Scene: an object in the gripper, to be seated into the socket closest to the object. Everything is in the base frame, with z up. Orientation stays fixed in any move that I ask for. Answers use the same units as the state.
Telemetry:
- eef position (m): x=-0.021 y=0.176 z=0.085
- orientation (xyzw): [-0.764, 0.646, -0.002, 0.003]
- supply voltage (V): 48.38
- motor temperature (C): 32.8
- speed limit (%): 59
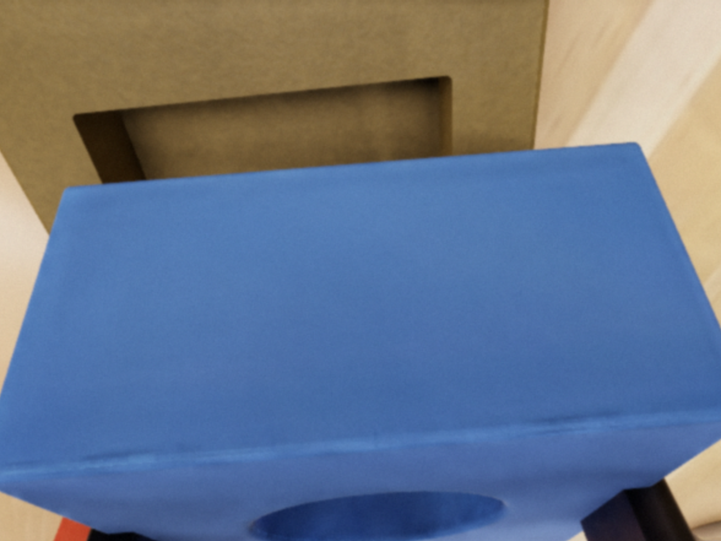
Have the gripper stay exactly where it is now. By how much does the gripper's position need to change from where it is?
x=0.000 y=0.000 z=0.000
